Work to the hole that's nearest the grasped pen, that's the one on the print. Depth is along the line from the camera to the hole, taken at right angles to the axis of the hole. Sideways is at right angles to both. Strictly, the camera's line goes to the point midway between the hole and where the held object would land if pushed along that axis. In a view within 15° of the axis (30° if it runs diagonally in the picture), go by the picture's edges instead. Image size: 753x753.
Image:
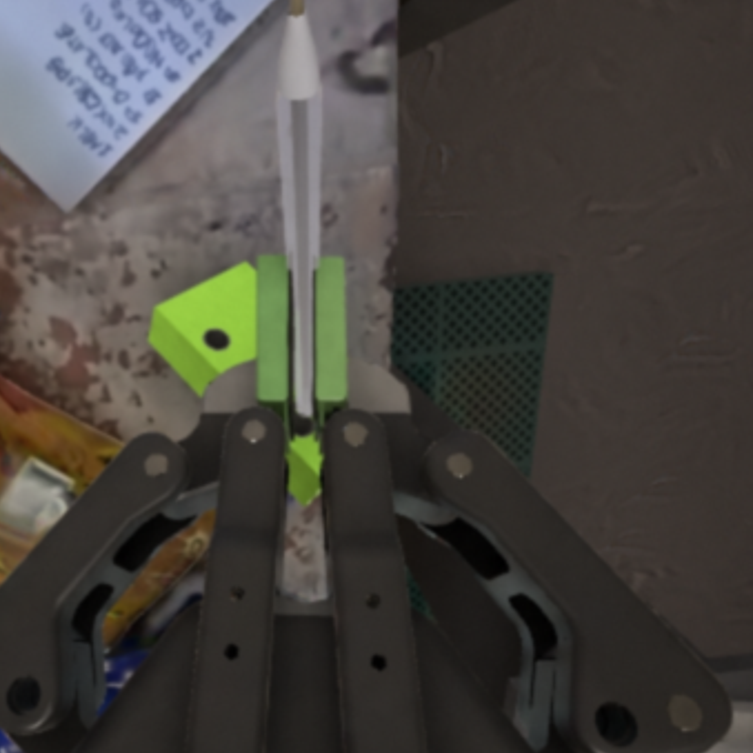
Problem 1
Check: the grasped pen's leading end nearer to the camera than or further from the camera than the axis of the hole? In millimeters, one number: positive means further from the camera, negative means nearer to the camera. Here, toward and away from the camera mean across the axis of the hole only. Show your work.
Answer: Leading end at [306, 408], hole at [300, 424]
Gap along the axis ≈ 1.3 mm
Pushed straight in, it lands at [305, 410]
Its miss has a component of 14.7 px further from the camera
Scale that way ≈ 2.29 px/mm
Offset = 14.7 / 2.29 = 6.4 mm
=> +6.4
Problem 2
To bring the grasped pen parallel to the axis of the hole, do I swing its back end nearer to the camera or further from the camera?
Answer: Further
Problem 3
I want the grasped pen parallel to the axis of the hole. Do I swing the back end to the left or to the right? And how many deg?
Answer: 12° right
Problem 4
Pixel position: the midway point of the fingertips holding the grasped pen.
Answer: [304, 280]
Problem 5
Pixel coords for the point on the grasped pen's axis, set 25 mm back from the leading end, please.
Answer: [305, 376]
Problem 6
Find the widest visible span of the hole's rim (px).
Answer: 26
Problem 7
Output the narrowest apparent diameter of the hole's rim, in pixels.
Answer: 20
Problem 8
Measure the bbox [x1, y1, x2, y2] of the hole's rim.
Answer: [288, 413, 312, 435]
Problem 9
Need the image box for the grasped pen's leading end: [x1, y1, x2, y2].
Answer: [295, 397, 318, 418]
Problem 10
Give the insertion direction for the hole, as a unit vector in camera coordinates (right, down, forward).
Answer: [-0.25, 0.53, 0.81]
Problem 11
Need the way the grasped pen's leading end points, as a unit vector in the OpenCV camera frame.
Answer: [0.11, 0.40, 0.91]
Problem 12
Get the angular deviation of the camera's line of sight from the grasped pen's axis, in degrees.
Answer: 23
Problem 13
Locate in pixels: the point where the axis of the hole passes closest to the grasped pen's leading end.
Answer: [301, 422]
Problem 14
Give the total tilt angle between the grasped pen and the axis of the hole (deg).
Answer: 23
